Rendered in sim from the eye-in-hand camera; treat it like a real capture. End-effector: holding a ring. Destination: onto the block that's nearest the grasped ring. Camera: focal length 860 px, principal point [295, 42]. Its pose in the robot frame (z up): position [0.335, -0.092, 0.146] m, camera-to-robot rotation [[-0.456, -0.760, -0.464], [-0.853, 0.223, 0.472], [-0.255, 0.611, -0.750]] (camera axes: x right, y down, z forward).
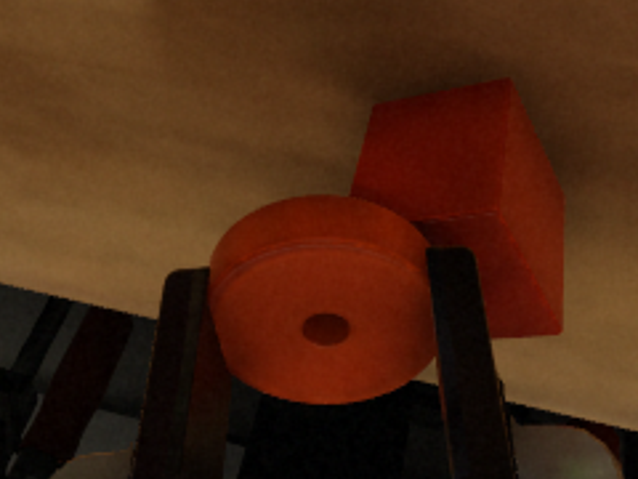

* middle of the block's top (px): [450, 286]
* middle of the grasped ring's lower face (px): [323, 279]
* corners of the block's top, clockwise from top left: [335, 231], [497, 209], [565, 339], [412, 348]
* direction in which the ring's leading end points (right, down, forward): [0.03, -0.52, 0.85]
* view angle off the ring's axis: 47 deg
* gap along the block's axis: 8.6 mm
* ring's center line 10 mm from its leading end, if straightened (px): [308, 332]
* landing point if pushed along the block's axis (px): [335, 237]

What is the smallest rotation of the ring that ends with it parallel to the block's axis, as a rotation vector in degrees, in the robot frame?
[-15, -1, 0]

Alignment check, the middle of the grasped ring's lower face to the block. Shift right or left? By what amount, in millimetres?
right, 20.4 mm

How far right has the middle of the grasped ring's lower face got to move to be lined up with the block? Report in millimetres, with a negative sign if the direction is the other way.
20.4

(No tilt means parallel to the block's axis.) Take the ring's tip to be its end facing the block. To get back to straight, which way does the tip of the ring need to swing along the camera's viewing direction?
Toward the camera

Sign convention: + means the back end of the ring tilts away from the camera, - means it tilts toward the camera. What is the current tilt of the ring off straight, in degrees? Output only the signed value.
-8

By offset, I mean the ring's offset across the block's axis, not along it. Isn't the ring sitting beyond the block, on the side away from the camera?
No

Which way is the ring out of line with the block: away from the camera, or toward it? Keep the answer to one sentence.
It is out of line toward the camera.

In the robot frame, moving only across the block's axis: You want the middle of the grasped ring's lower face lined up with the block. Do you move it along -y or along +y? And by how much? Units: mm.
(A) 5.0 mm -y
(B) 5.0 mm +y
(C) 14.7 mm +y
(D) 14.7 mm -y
D

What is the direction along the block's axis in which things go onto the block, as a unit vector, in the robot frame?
[0.00, 0.00, -1.00]

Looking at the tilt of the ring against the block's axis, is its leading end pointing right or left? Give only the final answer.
left

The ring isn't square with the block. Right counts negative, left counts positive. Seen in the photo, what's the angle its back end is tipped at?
-12°

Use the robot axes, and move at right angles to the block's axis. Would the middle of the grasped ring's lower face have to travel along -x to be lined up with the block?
yes
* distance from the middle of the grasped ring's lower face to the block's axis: 21.1 mm
